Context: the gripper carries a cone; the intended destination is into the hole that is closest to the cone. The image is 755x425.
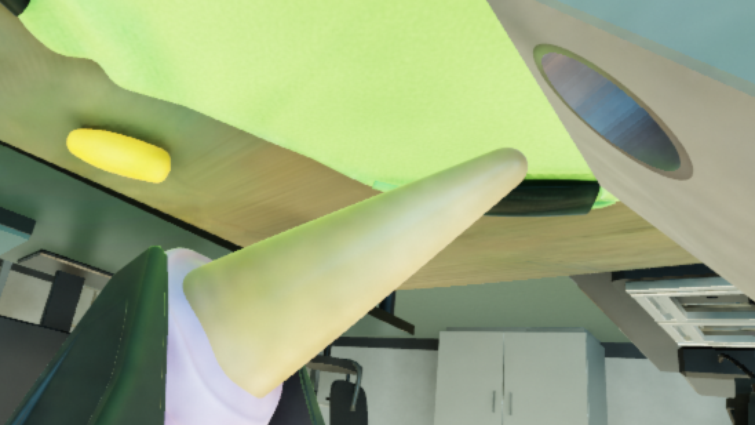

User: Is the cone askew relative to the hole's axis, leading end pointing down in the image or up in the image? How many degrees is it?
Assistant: down, 10°

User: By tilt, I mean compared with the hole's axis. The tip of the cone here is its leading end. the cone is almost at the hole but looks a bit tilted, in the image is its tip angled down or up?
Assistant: its tip is angled down.

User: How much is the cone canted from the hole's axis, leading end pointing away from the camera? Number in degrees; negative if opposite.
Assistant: +5

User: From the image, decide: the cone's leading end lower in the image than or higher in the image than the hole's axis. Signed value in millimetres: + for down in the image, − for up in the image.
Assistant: -2.2
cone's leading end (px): (524, 156)
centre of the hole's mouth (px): (605, 111)
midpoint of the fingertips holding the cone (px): (216, 313)
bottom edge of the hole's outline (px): (673, 171)
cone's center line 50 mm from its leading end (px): (256, 313)
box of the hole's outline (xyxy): [541, 52, 680, 171]
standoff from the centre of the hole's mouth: 10.1 mm
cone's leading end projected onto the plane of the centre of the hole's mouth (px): (593, 100)
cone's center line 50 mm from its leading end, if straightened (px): (291, 346)
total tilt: 11°
